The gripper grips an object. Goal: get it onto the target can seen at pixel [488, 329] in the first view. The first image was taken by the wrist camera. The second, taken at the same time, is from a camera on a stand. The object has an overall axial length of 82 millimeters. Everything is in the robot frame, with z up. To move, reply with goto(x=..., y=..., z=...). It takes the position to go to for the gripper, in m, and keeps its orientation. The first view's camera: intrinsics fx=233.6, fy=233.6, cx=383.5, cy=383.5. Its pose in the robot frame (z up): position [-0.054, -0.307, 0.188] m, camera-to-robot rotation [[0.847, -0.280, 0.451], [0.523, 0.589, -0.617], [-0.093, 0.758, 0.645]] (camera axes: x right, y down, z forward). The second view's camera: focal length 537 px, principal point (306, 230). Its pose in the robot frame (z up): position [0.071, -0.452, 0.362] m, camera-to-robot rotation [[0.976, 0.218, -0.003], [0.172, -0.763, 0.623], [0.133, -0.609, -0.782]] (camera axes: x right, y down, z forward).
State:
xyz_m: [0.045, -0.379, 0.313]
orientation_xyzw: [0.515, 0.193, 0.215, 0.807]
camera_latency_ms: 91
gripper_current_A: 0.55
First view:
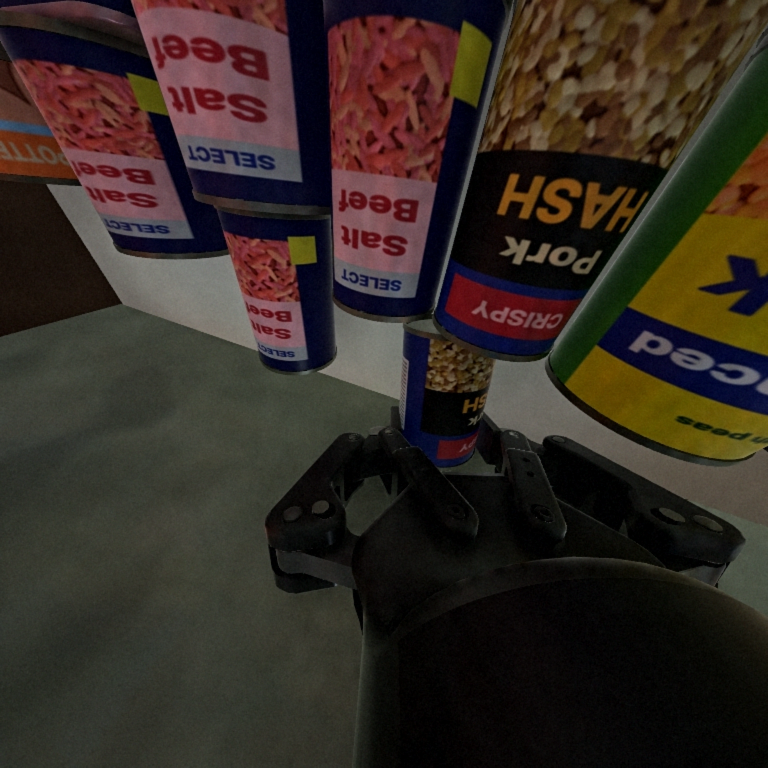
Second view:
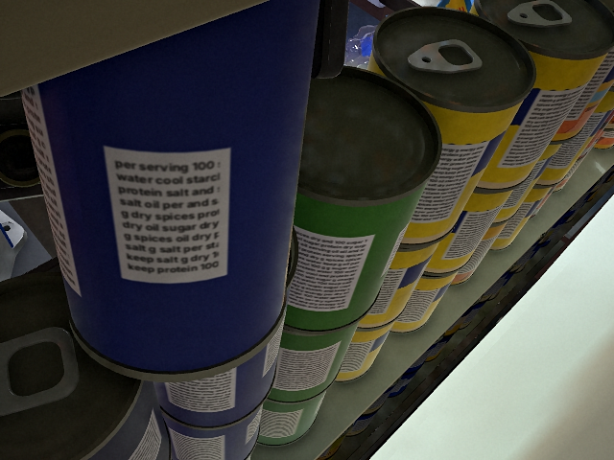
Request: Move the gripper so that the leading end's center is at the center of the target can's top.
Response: goto(x=0.045, y=-0.358, z=0.306)

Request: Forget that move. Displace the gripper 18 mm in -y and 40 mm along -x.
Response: goto(x=0.005, y=-0.397, z=0.313)
